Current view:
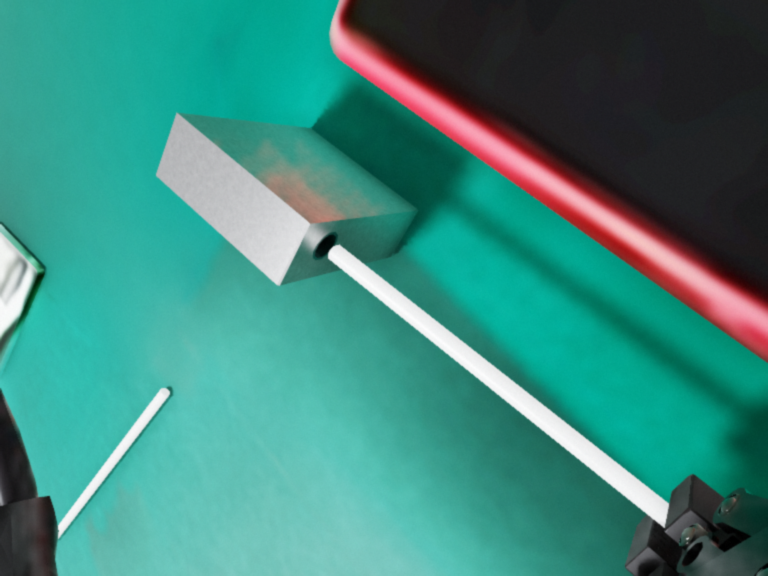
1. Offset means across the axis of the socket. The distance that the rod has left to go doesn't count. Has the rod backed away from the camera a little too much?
Yes

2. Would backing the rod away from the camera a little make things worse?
Yes
